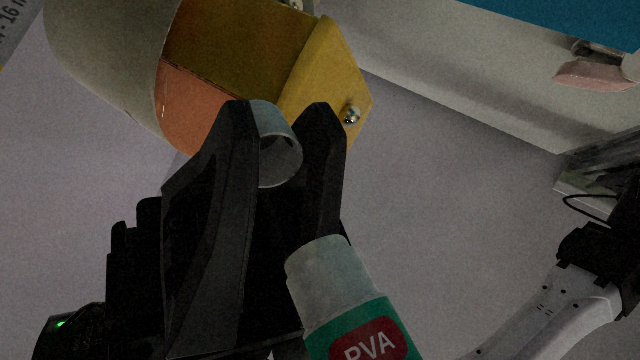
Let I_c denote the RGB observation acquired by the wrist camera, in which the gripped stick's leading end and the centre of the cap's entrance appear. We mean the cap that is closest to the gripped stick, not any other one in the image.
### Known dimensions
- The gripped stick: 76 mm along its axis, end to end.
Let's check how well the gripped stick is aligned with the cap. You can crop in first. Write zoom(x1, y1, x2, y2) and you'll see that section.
zoom(170, 40, 490, 360)
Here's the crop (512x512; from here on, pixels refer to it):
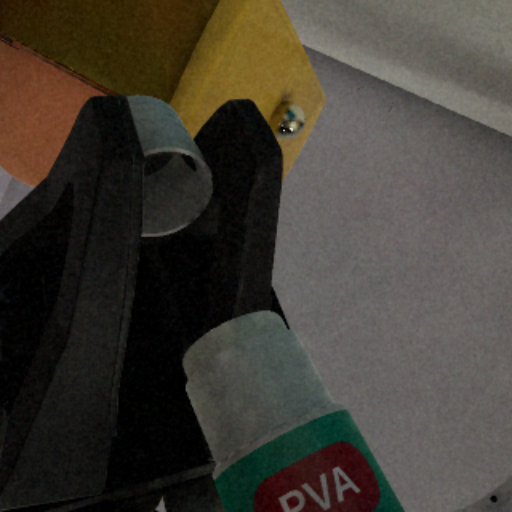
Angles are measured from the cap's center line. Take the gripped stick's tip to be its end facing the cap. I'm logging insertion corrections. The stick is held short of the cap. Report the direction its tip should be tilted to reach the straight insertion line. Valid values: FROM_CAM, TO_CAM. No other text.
FROM_CAM
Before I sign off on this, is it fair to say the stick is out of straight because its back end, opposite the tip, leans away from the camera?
Yes
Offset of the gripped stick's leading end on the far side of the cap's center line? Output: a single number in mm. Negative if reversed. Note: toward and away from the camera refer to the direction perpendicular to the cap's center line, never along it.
+5.1
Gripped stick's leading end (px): [231, 338]
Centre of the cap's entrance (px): [161, 194]
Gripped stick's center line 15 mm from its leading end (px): [278, 438]
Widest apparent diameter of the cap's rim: 101 px
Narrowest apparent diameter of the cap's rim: 78 px
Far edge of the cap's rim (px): [177, 228]
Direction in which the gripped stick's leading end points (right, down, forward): [-0.42, -0.76, 0.49]
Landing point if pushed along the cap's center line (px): [172, 213]
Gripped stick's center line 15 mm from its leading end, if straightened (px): [274, 430]
